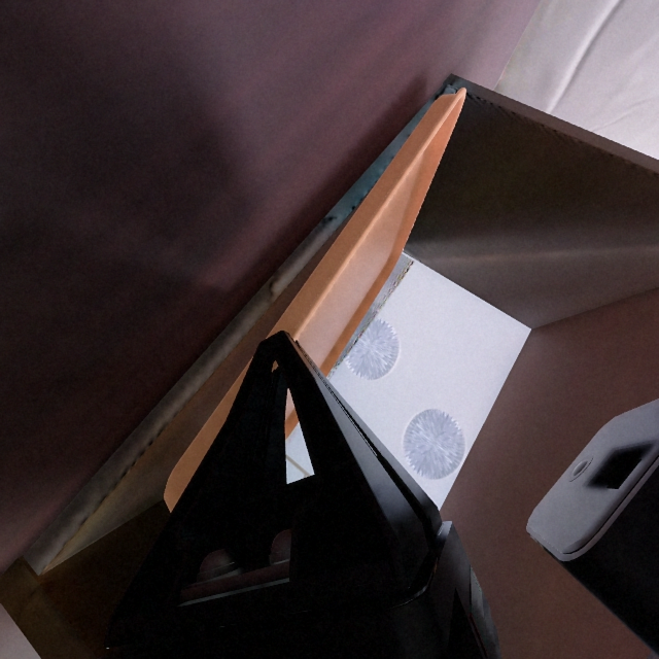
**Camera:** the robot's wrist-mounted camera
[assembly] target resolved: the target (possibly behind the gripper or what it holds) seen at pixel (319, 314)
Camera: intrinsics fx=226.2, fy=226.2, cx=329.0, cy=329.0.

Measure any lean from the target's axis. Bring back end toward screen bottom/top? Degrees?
Toward screen bottom, 4°
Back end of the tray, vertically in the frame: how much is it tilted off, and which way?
4°, up
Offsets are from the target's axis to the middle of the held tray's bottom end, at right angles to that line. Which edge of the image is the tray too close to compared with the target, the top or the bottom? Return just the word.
top
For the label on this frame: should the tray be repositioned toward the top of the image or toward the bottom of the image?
Bottom
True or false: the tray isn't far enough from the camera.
True
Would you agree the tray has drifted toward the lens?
Yes
